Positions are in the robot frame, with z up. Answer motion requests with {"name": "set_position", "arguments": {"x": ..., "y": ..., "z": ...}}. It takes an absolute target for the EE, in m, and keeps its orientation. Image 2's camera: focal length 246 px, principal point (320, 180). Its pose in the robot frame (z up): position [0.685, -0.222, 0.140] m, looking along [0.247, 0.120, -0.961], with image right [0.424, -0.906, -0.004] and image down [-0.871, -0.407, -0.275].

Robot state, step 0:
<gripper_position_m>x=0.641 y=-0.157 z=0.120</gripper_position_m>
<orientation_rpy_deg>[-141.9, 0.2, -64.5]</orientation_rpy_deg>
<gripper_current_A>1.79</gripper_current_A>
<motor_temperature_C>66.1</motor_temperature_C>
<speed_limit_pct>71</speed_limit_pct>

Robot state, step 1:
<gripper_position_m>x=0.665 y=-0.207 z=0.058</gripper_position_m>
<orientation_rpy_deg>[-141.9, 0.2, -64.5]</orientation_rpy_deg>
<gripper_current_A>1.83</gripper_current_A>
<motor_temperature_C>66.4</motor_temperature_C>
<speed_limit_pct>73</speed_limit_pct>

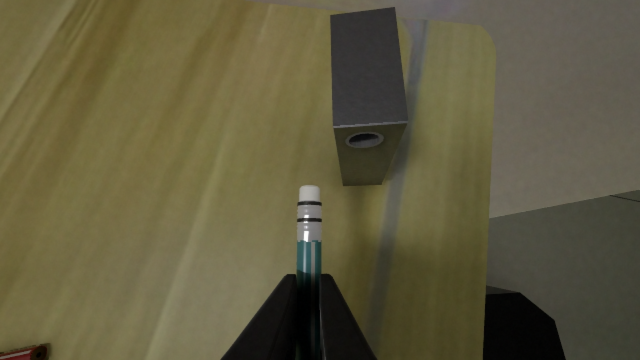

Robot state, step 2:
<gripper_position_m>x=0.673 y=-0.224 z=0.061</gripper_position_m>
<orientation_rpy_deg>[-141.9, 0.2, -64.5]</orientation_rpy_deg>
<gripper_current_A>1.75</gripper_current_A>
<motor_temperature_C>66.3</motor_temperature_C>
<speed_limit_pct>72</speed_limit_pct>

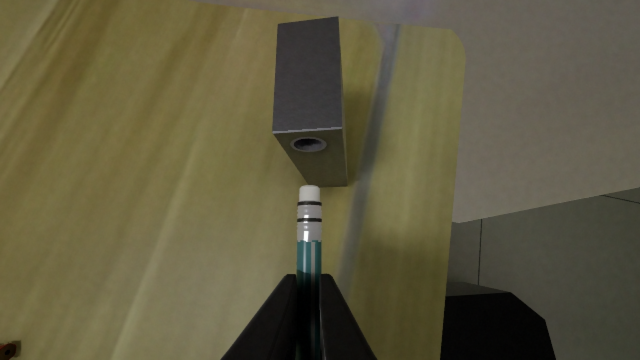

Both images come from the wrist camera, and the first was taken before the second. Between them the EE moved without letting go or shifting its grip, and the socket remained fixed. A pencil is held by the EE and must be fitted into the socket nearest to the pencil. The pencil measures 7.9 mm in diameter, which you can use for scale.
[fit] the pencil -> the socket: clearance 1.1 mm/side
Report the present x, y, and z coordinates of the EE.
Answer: x=0.673 y=-0.224 z=0.061

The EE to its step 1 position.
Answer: {"name": "set_position", "arguments": {"x": 0.665, "y": -0.207, "z": 0.058}}

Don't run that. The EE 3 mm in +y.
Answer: {"name": "set_position", "arguments": {"x": 0.673, "y": -0.221, "z": 0.061}}

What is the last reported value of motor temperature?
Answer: 66.3 C

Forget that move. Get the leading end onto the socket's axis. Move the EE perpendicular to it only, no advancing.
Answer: {"name": "set_position", "arguments": {"x": 0.673, "y": -0.224, "z": 0.061}}
